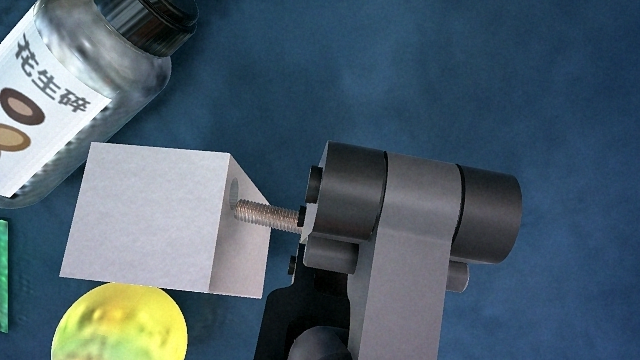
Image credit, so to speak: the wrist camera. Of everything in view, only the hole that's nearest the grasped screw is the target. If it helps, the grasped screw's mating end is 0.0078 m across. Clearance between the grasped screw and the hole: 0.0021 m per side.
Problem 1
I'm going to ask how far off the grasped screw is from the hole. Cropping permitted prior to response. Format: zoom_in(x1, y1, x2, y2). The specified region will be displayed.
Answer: zoom_in(190, 150, 310, 270)
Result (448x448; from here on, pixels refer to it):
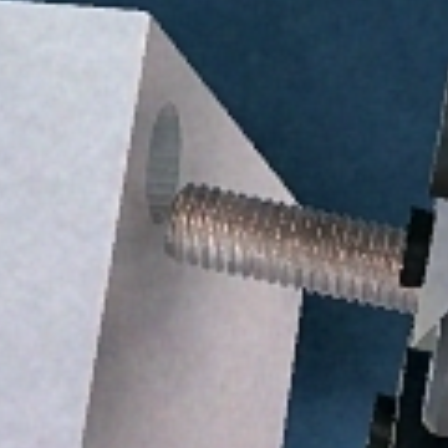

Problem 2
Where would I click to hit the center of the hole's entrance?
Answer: (164, 163)

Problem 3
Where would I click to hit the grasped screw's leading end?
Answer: (173, 220)

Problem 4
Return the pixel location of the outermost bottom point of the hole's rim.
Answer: (158, 225)

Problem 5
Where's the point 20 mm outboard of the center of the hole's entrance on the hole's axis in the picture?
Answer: (367, 181)

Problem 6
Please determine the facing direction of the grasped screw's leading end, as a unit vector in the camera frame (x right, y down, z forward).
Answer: [-0.98, -0.21, 0.02]

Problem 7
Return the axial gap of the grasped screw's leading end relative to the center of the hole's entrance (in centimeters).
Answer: 0.3 cm

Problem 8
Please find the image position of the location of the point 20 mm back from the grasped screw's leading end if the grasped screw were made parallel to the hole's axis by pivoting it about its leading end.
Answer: (385, 239)

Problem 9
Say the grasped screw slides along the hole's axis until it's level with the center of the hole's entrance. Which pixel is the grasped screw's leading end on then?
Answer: (142, 217)

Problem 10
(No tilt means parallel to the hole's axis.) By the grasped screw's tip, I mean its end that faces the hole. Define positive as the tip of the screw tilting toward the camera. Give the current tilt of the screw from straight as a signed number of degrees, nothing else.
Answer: 4

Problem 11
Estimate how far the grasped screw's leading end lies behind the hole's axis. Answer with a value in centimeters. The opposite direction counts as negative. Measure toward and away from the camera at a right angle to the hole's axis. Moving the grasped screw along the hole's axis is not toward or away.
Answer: -0.6

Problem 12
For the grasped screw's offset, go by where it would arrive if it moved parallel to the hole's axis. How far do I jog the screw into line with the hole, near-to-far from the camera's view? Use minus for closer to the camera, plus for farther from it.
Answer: +6 mm

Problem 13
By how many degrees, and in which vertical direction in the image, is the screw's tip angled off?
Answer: 7° up

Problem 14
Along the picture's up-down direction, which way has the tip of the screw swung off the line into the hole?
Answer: Upward

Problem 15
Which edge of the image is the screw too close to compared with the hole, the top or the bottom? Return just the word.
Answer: bottom
